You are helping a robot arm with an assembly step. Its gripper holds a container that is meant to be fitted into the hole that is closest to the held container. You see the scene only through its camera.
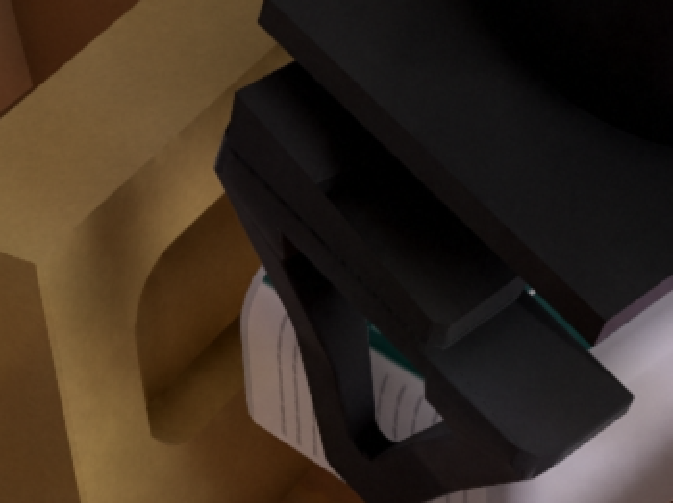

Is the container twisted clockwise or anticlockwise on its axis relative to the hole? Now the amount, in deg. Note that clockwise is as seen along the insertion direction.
clockwise, 1°

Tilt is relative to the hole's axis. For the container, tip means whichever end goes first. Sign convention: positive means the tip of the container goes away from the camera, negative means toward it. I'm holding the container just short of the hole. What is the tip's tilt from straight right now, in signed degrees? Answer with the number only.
7

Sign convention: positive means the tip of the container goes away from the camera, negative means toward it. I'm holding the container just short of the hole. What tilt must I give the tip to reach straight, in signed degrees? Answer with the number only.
-7

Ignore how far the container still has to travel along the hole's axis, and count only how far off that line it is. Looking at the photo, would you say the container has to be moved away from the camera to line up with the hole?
No

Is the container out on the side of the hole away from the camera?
Yes

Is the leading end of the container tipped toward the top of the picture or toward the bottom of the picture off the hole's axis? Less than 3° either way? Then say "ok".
up

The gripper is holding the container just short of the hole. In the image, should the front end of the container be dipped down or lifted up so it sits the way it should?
down
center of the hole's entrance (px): (247, 278)
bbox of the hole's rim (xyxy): [135, 114, 349, 445]
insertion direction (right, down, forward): [-0.81, -0.26, 0.52]
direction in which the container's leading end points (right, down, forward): [-0.68, -0.42, 0.61]
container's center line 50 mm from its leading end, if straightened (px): (633, 359)
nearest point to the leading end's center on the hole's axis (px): (346, 310)
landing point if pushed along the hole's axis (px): (275, 246)
